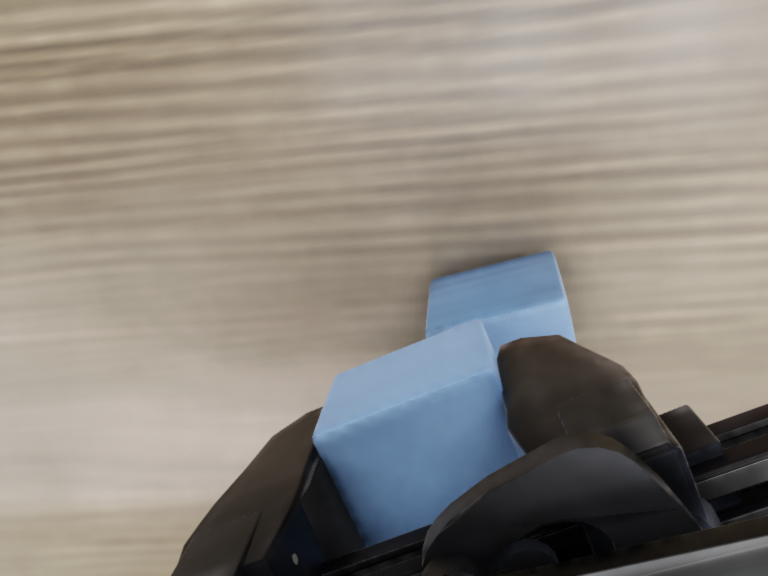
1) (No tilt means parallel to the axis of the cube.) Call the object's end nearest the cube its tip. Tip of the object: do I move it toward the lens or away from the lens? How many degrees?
Toward the lens, 11°

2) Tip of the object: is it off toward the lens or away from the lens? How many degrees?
Away from the lens, 11°

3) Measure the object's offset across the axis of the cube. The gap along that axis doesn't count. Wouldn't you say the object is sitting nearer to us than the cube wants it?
Yes

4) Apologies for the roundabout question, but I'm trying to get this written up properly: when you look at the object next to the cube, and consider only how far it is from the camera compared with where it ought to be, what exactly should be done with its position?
Move it farther from the camera

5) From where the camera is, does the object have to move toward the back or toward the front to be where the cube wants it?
back

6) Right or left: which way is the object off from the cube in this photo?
It's off to the left.

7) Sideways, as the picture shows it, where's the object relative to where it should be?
Too far left

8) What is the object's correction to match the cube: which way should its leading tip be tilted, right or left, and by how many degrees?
Right, 2 degrees

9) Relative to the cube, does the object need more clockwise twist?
Yes.

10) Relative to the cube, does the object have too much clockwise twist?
No.

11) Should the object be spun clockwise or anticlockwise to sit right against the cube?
clockwise
